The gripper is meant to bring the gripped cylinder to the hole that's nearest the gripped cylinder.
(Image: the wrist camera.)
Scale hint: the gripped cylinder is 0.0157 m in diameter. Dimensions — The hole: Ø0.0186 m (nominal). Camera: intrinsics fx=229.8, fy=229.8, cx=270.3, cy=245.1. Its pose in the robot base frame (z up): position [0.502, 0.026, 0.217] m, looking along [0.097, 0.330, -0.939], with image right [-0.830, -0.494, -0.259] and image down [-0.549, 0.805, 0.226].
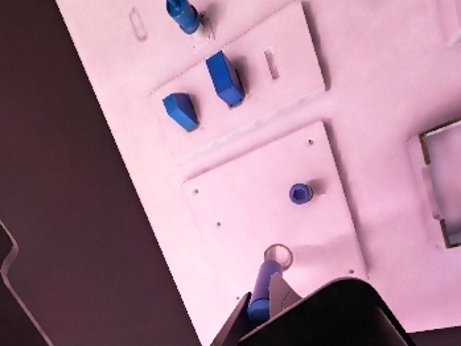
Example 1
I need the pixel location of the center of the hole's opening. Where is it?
(278, 258)
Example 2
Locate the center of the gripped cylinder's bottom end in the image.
(271, 271)
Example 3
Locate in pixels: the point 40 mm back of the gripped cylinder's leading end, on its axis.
(266, 303)
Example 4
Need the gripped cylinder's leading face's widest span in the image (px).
24 px
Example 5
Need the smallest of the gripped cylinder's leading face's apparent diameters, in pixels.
22 px
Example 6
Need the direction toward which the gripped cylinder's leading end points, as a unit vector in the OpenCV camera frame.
[0.06, -0.28, 0.96]
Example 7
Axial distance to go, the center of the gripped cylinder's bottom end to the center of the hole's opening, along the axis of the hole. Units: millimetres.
Hard to tell from this far: roughly 11 to 29 mm. A closer look would settle it.
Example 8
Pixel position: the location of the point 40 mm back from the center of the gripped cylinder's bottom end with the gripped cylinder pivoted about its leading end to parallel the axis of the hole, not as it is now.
(249, 298)
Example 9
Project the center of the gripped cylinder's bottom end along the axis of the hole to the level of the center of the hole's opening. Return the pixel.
(278, 261)
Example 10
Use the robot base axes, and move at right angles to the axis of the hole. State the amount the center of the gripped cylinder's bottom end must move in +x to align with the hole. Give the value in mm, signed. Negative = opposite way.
+1
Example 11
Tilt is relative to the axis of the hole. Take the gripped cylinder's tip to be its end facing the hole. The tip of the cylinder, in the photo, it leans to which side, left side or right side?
left
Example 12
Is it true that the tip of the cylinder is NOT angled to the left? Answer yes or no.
no
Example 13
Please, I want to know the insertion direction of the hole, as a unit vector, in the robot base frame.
[0.00, 0.00, -1.00]
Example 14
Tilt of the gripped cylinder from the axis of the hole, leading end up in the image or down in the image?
Up
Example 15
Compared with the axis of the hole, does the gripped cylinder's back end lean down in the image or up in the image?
Down
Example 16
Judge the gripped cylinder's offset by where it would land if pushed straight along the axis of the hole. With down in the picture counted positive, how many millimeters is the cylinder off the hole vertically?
3 mm
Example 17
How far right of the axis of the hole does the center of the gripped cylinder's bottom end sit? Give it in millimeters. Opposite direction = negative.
0
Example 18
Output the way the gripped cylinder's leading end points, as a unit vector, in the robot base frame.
[0.20, 0.06, -0.98]
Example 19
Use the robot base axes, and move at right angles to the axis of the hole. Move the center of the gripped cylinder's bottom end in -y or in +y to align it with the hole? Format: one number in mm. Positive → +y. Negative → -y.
-2
